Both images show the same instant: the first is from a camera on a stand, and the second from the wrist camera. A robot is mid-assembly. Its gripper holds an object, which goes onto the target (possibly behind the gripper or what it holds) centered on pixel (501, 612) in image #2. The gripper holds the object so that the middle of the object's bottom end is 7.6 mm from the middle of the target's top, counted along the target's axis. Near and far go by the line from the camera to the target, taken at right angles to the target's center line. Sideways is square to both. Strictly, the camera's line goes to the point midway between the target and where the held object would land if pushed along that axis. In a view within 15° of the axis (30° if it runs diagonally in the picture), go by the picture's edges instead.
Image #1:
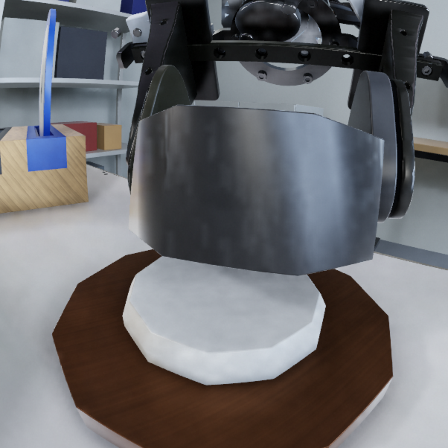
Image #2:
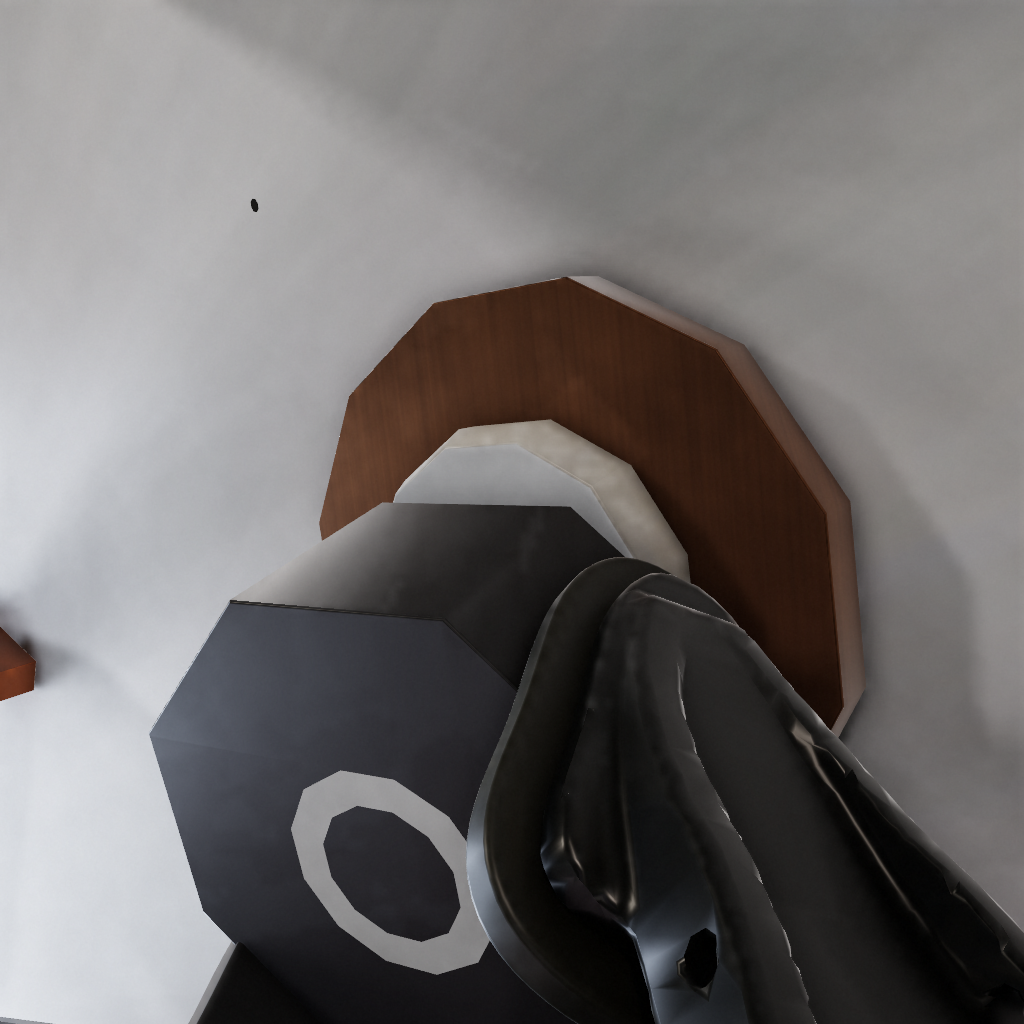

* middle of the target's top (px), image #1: (224,286)
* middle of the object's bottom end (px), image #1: (250,239)
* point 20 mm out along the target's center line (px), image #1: (226,209)
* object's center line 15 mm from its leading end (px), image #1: (256,183)
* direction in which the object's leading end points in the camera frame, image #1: [-0.10, 0.99, -0.03]
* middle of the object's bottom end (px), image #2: (511,729)
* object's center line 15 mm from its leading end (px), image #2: (452,800)
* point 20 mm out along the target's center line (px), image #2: (396,657)
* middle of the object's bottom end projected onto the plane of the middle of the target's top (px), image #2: (547,708)
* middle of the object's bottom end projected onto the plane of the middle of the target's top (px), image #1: (249,263)
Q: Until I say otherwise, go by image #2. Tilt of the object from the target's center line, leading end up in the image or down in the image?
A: up
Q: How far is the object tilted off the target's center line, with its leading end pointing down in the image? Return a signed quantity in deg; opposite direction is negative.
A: -13.3
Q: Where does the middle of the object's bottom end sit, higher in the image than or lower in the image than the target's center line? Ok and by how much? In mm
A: 14 mm lower
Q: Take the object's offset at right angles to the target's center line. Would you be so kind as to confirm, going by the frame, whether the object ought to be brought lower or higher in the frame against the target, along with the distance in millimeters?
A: Higher, 14 mm
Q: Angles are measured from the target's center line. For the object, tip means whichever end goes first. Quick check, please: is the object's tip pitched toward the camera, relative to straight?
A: No
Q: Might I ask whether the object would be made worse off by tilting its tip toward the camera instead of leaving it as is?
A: No
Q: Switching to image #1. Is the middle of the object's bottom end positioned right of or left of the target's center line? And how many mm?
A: 6 mm right
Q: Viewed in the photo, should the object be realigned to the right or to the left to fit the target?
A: Left
